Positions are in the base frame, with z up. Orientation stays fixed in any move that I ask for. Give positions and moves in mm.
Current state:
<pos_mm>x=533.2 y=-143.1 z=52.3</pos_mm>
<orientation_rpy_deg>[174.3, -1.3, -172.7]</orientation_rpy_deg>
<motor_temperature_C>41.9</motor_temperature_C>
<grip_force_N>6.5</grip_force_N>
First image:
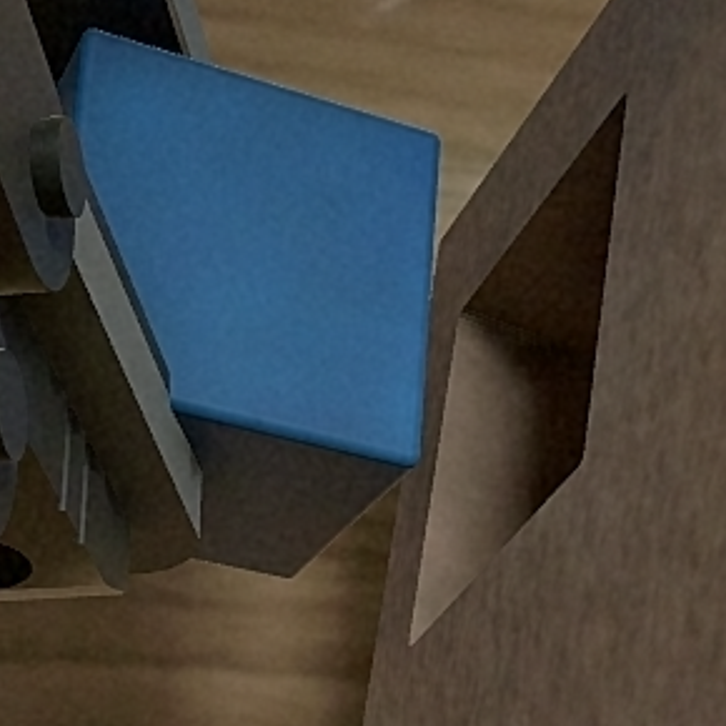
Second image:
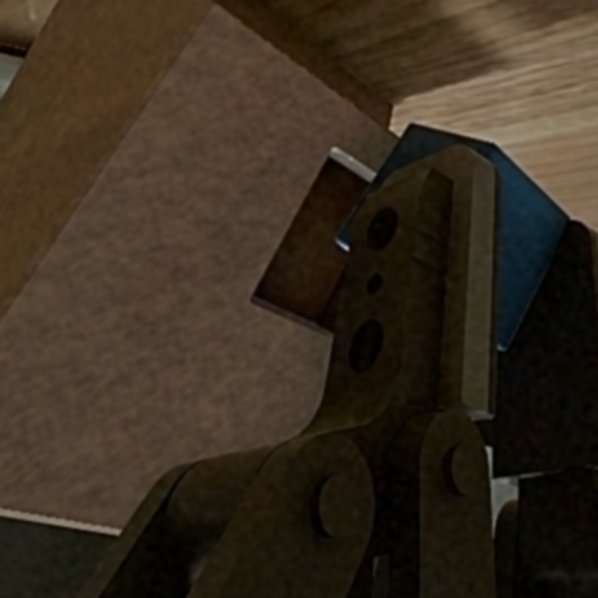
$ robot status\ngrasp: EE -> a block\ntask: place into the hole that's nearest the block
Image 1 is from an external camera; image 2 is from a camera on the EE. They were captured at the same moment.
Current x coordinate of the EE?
533.2
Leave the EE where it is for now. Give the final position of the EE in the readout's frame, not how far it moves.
x=533.2 y=-143.1 z=52.3
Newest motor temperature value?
41.9 C
